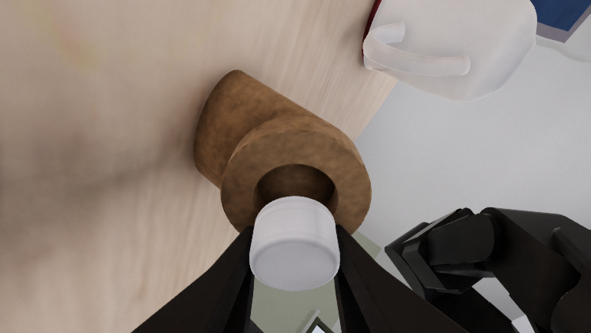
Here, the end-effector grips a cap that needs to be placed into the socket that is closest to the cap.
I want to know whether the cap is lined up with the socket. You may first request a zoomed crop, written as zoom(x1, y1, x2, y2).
zoom(230, 80, 420, 270)
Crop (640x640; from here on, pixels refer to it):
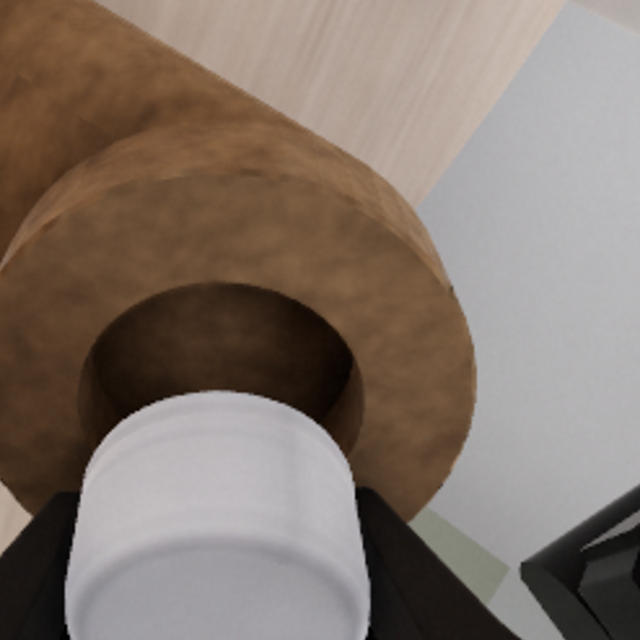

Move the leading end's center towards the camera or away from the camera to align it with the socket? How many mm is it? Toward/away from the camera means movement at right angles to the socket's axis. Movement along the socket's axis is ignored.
8.9 mm towards

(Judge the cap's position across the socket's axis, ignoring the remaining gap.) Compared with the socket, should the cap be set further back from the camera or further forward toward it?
Further forward

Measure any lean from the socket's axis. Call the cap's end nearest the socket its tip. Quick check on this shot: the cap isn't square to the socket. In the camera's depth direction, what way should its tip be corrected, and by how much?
Away from the camera, 6°

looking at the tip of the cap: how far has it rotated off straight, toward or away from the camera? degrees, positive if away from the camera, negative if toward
-6°

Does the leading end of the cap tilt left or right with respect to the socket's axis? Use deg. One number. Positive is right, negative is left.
-1
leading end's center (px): [218, 480]
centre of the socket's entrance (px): [220, 408]
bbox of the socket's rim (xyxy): [77, 281, 364, 517]
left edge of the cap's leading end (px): [91, 477]
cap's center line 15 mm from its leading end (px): [217, 582]
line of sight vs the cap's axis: 47 degrees
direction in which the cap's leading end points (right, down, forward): [0.00, -0.57, 0.82]
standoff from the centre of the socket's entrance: 2.5 mm
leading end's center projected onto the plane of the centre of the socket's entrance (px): [218, 467]
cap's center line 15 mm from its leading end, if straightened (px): [215, 572]
